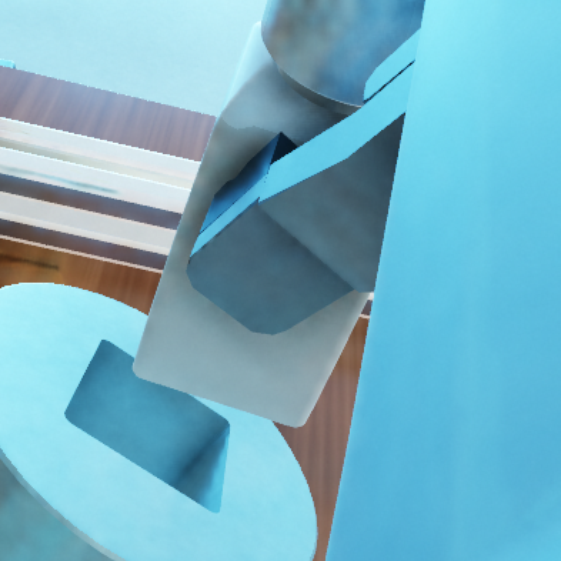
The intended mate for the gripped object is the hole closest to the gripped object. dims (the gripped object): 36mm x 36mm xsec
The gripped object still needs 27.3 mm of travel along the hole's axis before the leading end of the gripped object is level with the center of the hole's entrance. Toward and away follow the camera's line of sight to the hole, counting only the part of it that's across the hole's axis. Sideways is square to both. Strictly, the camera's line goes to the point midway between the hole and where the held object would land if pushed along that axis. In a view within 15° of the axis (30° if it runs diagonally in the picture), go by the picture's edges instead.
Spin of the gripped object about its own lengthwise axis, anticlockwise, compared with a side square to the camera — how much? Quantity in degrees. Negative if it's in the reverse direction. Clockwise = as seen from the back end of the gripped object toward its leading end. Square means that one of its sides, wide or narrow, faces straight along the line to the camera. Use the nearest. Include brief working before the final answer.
Across its leading end, its midline runs from (152, 311) to (315, 364)
Square to the camera, that would run from (155, 306) to (314, 369)
So it's rolled about 5° anticlockwise
Final answer: +5
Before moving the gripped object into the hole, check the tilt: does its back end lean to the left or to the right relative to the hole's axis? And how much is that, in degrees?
Left, 12 deg
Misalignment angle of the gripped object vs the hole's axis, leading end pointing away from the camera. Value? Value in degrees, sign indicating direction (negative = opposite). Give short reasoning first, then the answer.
If it were straight, the gripped object would be seen about 69° from end-on
It's seen about 42° from end-on
Its back end leans 69 - 42 = 27° nearer to the camera, so its leading end points further from the camera
Final answer: +27
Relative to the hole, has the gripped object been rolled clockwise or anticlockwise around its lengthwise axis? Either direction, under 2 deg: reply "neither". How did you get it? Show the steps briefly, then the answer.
Across its leading end, its midline runs from (152, 311) to (315, 364)
Matched to the hole, that would run from (153, 309) to (315, 366)
So it's rolled about 3° anticlockwise
Final answer: Anticlockwise
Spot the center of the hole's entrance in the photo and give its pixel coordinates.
(156, 420)
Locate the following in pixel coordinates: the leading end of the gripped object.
(234, 337)
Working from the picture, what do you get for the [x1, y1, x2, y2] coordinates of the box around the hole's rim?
[61, 336, 231, 517]
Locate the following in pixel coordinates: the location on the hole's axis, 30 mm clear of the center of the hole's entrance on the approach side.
(235, 322)
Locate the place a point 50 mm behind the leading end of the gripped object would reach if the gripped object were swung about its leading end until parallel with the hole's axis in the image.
(409, 123)
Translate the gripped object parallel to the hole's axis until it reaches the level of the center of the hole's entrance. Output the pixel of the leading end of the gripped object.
(162, 424)
